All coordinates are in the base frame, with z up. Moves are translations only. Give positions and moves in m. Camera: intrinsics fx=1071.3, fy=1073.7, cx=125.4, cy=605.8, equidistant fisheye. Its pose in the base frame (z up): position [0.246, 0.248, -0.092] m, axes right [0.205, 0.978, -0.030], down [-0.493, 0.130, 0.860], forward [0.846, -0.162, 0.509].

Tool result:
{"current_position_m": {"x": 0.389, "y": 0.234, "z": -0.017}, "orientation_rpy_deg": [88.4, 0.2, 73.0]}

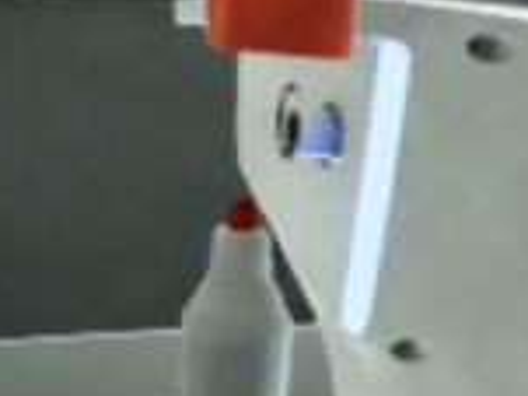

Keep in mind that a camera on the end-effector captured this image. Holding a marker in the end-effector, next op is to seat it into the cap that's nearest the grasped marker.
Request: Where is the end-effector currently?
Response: {"x": 0.389, "y": 0.234, "z": -0.017}
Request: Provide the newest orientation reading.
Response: [88.4, 0.2, 73.0]
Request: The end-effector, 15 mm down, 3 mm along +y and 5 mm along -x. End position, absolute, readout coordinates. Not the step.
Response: {"x": 0.384, "y": 0.237, "z": -0.032}
